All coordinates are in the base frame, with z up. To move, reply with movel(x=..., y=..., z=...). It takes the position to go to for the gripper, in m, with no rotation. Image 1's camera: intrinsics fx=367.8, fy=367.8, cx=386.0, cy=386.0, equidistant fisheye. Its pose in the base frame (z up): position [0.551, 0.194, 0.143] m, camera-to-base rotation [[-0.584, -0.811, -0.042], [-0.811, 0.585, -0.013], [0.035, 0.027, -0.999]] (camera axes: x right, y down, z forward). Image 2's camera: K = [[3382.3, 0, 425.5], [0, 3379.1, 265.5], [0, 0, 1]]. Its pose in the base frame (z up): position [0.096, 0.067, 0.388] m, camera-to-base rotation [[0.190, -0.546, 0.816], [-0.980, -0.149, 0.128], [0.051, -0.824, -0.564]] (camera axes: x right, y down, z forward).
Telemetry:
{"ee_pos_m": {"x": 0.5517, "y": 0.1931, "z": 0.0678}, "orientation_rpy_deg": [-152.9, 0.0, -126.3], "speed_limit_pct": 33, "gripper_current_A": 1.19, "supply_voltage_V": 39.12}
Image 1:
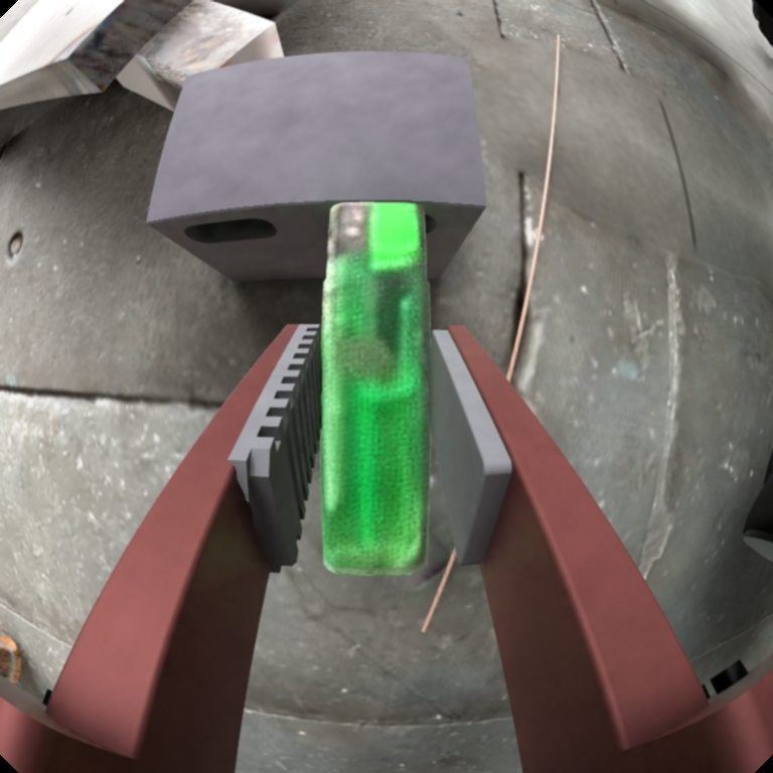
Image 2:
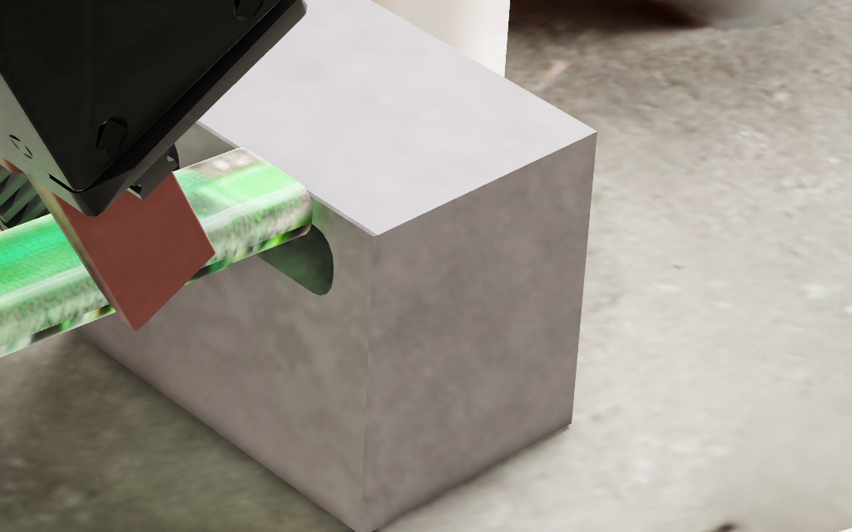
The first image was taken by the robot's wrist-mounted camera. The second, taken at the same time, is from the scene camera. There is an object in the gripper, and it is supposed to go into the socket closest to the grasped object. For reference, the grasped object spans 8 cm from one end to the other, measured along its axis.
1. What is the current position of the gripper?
{"x": 0.5517, "y": 0.1931, "z": 0.0678}

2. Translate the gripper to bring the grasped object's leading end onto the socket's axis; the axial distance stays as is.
movel(x=0.5504, y=0.1913, z=0.0580)
